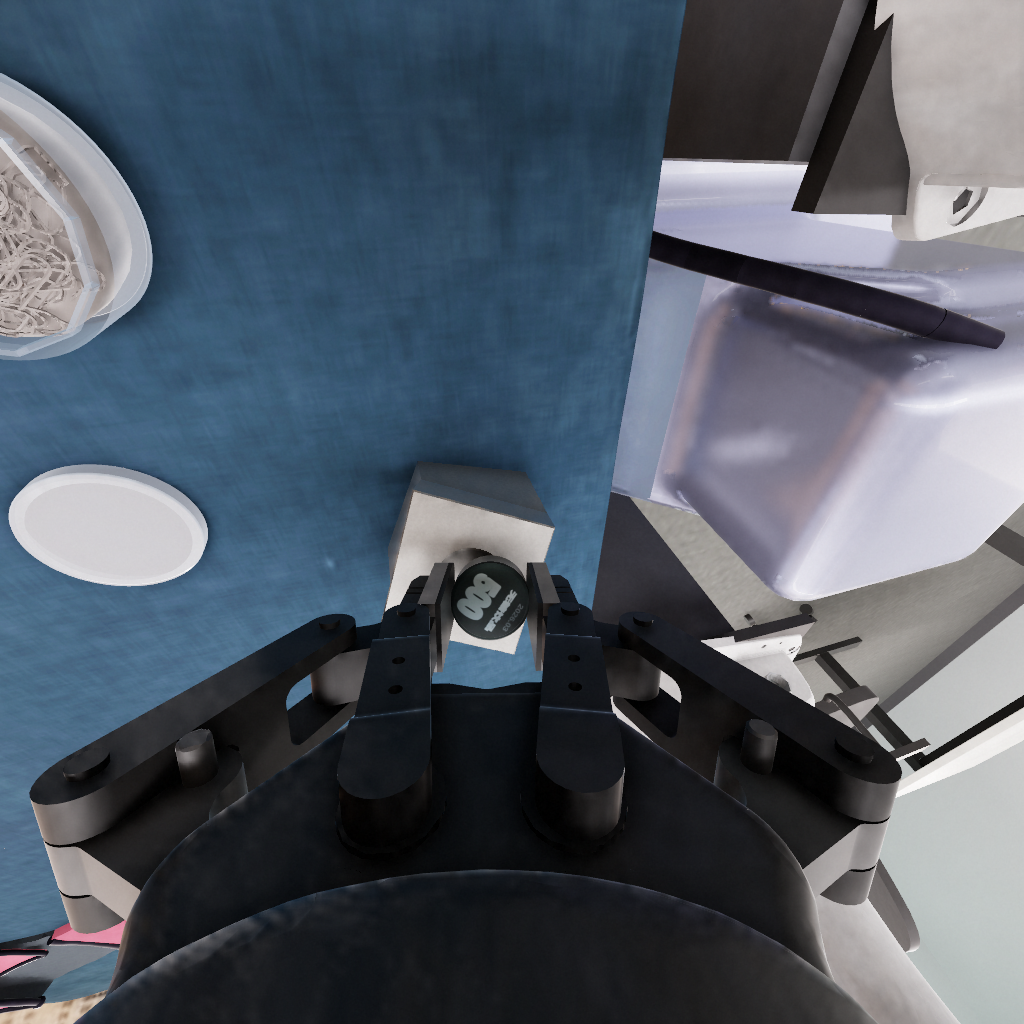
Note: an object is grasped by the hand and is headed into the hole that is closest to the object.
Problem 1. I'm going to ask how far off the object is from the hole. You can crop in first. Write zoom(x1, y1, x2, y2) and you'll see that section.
zoom(360, 480, 580, 700)
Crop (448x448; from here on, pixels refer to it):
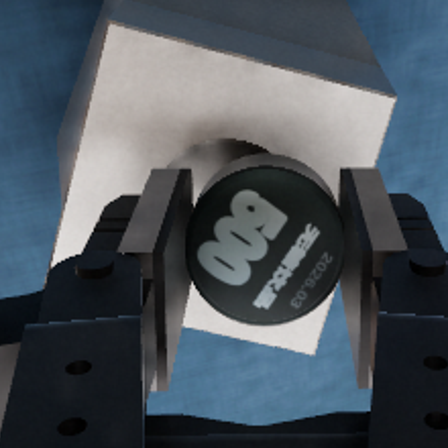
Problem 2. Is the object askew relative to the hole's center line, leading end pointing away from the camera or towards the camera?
Away
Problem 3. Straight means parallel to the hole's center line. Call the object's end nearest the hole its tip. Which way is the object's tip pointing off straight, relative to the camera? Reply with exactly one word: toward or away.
away
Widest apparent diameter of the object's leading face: 149 px
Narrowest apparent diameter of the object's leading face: 146 px
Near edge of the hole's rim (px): (227, 138)
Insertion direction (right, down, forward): [-0.06, -0.24, 0.97]
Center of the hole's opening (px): (226, 208)
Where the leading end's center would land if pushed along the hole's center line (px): (265, 206)
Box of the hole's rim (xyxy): [152, 138, 299, 274]
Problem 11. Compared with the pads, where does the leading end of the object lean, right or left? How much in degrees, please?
0°
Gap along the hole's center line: 9.4 mm
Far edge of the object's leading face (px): (264, 300)
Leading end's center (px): (266, 226)
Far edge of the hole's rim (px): (225, 274)
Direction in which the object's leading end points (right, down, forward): [-0.04, -0.05, 1.00]
